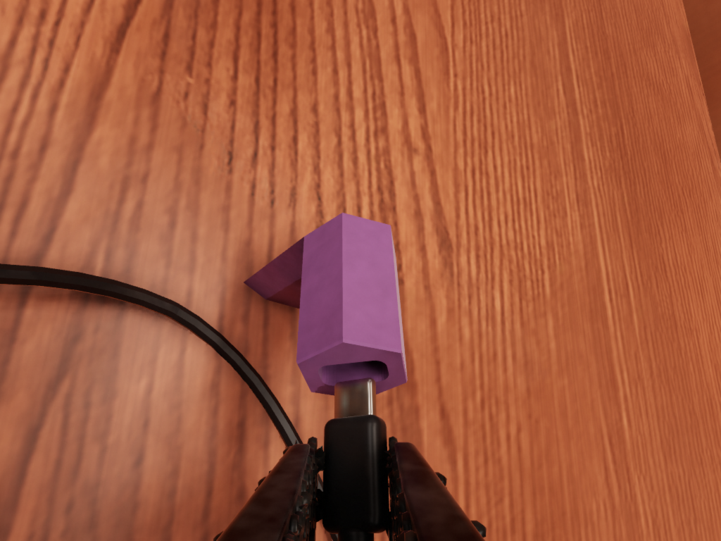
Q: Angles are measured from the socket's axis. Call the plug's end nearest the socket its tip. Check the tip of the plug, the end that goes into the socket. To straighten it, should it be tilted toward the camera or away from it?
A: Away from it
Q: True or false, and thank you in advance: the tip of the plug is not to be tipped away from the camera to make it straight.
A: False
